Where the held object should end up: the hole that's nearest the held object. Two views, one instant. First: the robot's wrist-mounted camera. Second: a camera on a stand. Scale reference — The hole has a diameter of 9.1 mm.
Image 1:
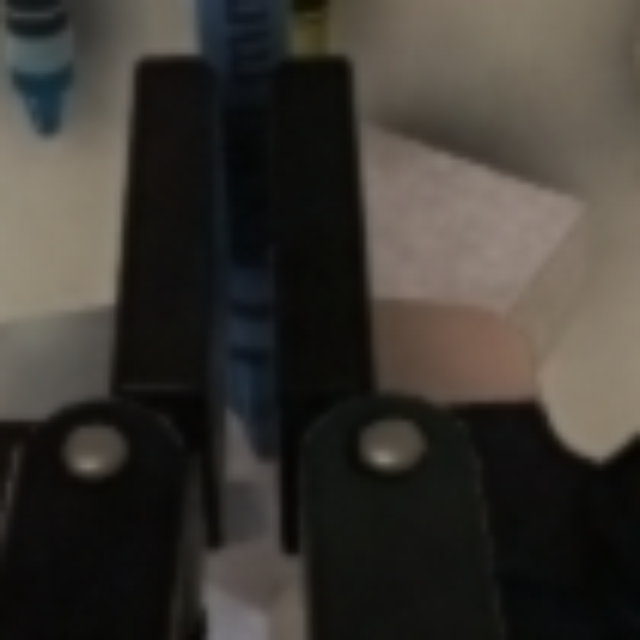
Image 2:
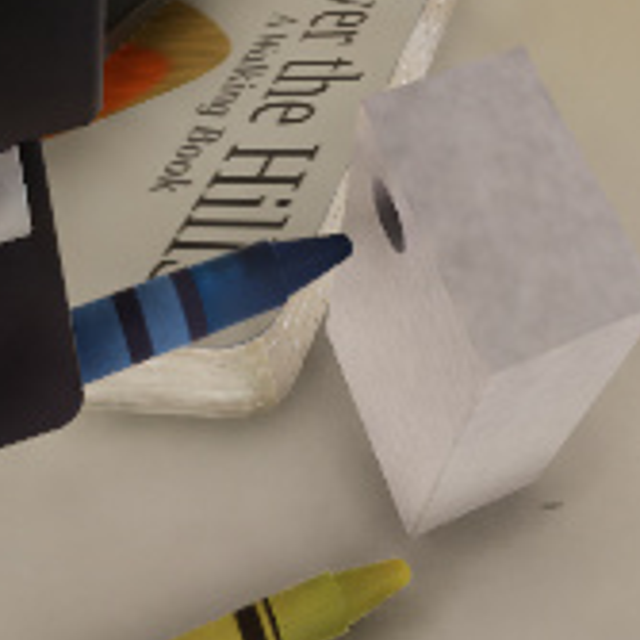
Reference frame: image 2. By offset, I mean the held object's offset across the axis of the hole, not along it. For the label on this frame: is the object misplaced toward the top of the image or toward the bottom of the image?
Bottom
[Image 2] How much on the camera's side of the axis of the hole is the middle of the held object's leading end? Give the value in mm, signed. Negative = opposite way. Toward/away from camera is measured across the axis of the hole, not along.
-5.5
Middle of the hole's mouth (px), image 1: [231, 511]
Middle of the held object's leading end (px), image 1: [267, 456]
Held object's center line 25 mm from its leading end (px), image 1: [258, 287]
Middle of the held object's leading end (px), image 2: [351, 242]
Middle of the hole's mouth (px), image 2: [388, 215]
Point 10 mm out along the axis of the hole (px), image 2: [303, 245]
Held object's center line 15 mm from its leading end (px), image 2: [226, 290]
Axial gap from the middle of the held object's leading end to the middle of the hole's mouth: 3.7 mm
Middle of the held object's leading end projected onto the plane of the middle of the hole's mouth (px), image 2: [381, 231]
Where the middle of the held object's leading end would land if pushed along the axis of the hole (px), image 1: [267, 479]
